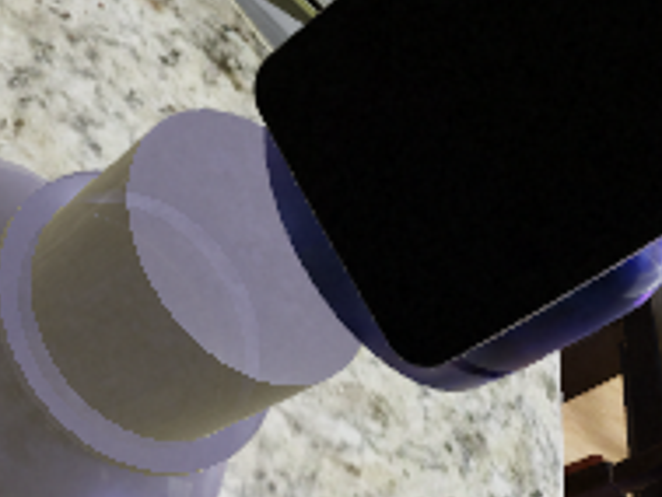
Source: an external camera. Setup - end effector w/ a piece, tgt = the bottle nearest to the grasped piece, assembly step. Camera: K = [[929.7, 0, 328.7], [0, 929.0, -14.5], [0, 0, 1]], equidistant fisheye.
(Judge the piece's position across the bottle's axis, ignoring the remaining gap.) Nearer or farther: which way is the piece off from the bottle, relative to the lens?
Farther
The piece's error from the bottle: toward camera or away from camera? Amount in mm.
Away from camera, 5.4 mm.
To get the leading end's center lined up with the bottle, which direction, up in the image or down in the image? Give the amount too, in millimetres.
up, 5.1 mm
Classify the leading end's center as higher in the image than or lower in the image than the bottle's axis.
lower
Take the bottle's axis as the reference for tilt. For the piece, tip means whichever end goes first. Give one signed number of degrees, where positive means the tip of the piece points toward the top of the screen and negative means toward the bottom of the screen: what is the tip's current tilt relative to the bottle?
2
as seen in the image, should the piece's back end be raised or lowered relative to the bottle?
it should be raised.
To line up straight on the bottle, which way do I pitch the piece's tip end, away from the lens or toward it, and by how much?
Away from the lens, 4°
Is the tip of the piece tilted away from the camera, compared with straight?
No
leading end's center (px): (399, 221)
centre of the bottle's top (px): (259, 240)
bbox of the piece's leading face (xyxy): [263, 65, 510, 393]
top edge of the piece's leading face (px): (300, 65)
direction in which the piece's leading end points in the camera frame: [-0.72, 0.57, 0.40]
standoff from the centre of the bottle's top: 9.1 mm
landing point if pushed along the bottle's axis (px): (326, 267)
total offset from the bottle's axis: 7.4 mm
